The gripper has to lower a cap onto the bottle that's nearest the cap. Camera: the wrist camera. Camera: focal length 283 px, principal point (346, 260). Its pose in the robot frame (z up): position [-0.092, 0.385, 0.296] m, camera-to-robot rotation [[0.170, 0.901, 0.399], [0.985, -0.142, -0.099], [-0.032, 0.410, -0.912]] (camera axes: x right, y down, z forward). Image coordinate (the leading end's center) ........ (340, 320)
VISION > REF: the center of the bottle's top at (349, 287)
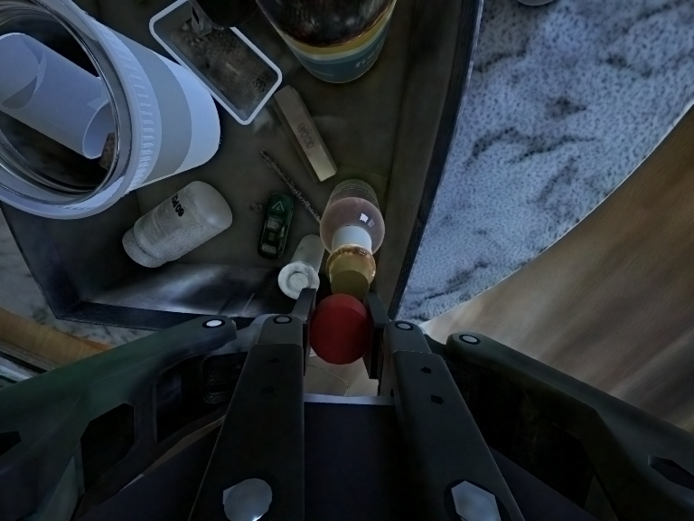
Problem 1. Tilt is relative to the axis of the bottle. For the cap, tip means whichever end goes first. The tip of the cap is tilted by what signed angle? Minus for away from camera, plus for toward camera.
-13°

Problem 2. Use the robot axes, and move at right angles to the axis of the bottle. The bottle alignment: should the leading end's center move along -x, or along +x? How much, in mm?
-x, 6 mm

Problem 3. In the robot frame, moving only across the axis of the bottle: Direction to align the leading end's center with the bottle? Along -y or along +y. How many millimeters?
+y, 5 mm

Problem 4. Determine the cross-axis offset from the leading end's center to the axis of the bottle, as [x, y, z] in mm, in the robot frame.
[-5.8, 4.6, 0.0]

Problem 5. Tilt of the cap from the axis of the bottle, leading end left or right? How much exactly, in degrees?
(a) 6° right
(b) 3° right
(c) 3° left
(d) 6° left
c

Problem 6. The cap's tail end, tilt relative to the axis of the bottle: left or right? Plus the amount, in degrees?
Right, 3°
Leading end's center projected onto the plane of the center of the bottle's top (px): (342, 298)

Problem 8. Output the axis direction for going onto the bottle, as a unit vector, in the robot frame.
[0.00, 0.00, -1.00]

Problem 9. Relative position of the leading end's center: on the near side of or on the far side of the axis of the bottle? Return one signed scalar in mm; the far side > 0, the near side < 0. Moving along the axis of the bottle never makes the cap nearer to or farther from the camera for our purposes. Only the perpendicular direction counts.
7

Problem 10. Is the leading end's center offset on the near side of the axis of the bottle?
No
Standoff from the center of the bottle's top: 17 mm
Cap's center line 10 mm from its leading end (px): (340, 330)
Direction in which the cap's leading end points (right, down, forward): [-0.03, -0.20, 0.98]
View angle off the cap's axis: 23°
